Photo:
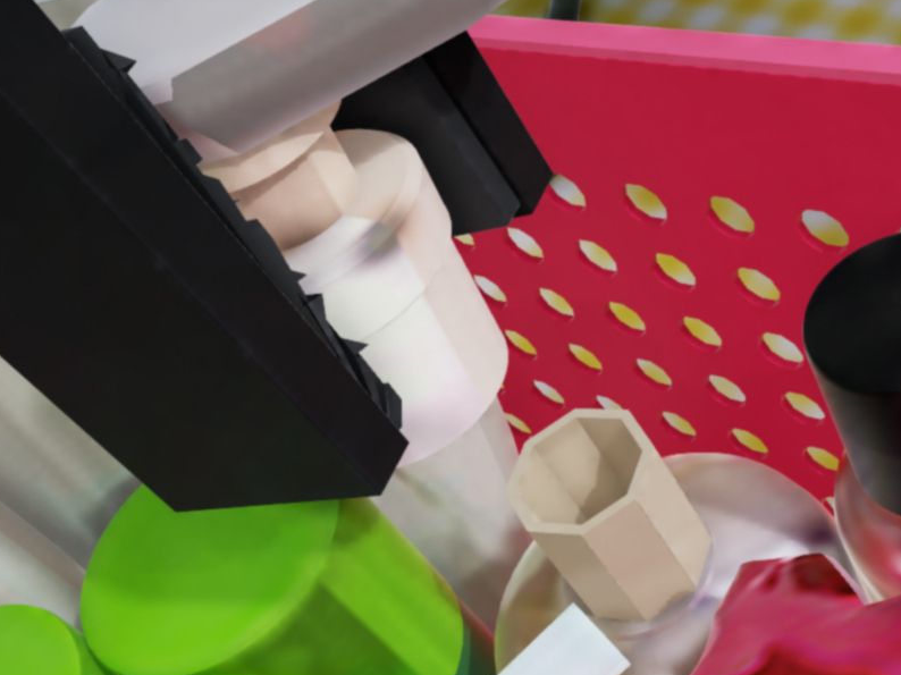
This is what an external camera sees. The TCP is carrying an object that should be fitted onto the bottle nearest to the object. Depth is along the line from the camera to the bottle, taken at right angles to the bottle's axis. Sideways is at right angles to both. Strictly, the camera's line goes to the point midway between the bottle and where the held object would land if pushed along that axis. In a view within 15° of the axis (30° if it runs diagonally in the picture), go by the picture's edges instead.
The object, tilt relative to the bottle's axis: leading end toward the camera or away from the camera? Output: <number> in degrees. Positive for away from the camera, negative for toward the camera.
-4
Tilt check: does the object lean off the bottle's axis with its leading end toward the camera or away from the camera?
Toward
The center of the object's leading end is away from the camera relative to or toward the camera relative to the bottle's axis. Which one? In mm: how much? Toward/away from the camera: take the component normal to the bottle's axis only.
1.0 mm toward
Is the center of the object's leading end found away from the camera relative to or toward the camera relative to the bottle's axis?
Toward
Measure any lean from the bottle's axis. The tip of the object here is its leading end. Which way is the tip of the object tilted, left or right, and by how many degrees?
Left, 3 degrees
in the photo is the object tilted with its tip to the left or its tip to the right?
left
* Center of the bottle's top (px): [579, 469]
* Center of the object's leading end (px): [408, 388]
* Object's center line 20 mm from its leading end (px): [314, 250]
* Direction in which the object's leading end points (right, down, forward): [0.31, 0.60, 0.73]
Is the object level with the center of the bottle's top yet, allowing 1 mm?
No
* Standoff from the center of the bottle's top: 27.2 mm
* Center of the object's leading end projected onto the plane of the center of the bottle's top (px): [517, 523]
